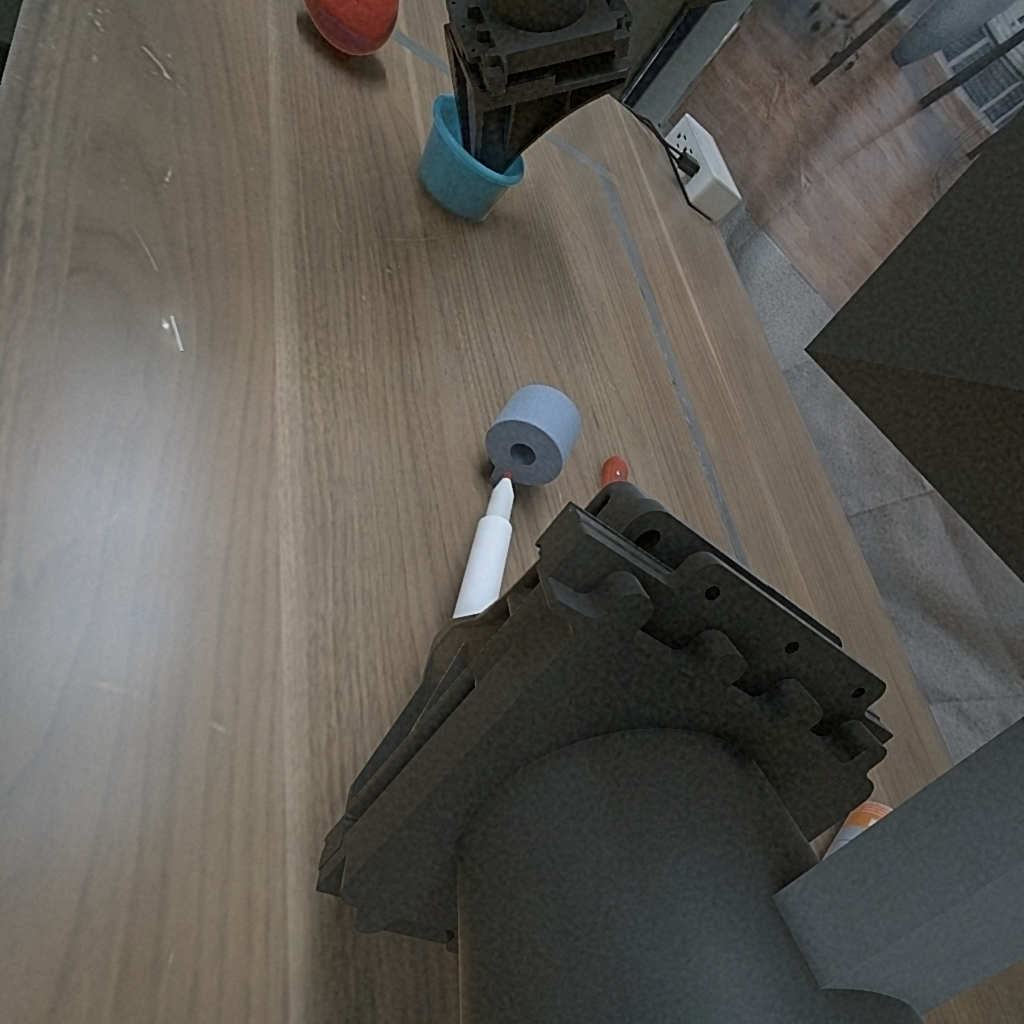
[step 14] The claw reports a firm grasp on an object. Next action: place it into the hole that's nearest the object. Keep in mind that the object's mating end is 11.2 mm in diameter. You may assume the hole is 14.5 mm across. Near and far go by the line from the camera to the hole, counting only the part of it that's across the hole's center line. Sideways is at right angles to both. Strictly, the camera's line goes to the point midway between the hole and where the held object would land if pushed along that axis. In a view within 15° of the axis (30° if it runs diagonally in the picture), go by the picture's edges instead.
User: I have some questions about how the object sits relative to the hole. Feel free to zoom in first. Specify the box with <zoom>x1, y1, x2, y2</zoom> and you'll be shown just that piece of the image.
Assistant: <zoom>460, 410, 570, 520</zoom>
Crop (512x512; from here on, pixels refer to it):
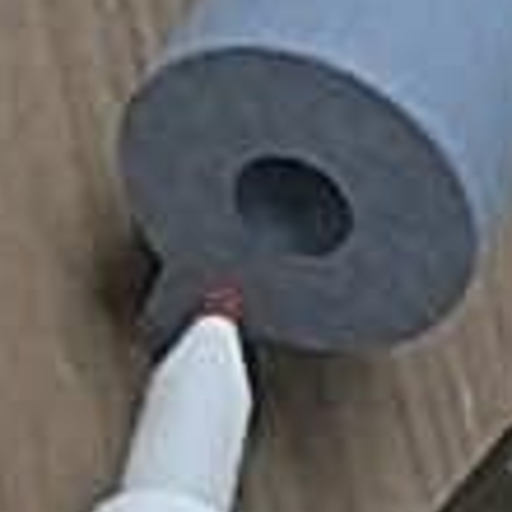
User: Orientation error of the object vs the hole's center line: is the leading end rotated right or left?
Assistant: left
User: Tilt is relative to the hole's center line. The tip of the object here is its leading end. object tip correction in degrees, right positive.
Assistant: 11.8
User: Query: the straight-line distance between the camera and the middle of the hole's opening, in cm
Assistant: 25.8 cm
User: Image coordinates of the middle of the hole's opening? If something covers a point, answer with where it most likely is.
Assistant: (292, 207)
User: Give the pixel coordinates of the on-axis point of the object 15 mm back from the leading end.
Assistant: (202, 383)
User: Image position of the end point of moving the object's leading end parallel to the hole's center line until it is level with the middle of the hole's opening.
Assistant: (267, 218)
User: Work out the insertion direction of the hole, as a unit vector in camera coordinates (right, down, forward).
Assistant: [0.37, -0.69, 0.62]
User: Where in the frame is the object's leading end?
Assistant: (224, 290)
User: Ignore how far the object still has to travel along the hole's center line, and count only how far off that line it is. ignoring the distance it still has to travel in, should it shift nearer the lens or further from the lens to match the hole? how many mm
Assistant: nearer the lens, 3.6 mm
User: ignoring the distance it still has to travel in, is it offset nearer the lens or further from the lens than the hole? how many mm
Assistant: further from the lens, 3.6 mm
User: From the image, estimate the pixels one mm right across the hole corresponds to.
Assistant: 8.8
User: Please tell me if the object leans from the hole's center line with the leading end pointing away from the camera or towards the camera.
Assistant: away
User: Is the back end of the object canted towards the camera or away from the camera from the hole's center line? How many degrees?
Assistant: 6.5° towards
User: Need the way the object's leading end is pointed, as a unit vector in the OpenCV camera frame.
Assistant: [0.15, -0.71, 0.68]
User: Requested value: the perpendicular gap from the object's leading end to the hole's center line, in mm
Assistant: 4.0
